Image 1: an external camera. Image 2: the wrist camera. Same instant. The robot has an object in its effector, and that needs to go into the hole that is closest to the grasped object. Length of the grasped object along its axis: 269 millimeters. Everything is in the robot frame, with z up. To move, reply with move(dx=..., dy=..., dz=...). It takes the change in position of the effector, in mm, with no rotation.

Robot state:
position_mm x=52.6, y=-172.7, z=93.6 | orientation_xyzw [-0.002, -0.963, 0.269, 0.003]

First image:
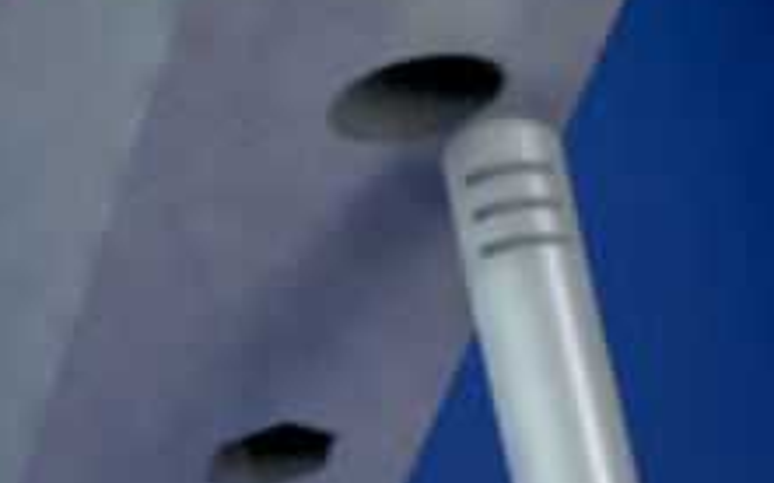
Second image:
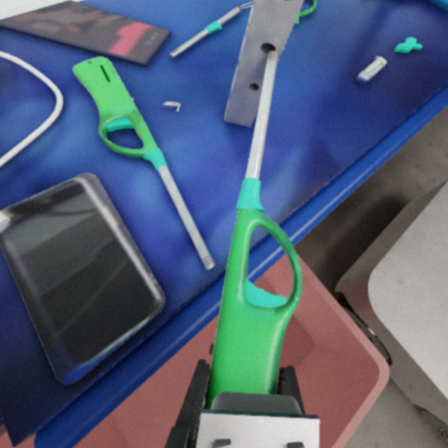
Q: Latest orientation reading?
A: [-0.002, -0.963, 0.269, 0.003]
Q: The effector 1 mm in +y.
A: move(dx=0.0, dy=1.0, dz=0.0)
